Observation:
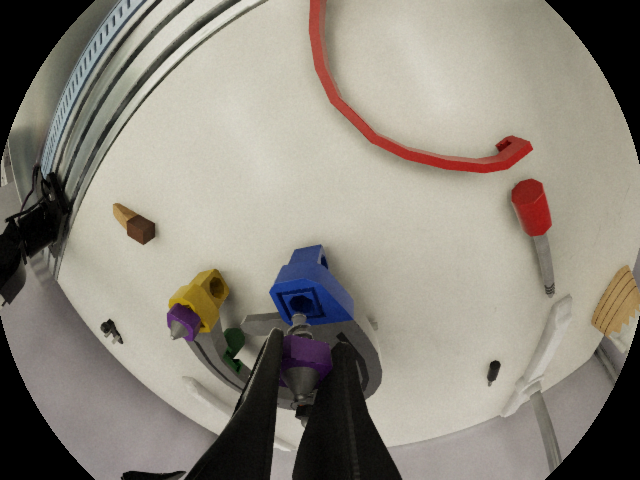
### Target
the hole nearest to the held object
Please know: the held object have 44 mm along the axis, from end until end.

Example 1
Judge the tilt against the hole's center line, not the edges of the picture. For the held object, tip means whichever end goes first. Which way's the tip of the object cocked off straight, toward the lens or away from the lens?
Away

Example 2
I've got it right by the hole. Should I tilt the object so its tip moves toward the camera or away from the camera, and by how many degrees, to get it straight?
Tip toward the camera, 4°

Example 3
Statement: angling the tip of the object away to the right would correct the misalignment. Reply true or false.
true
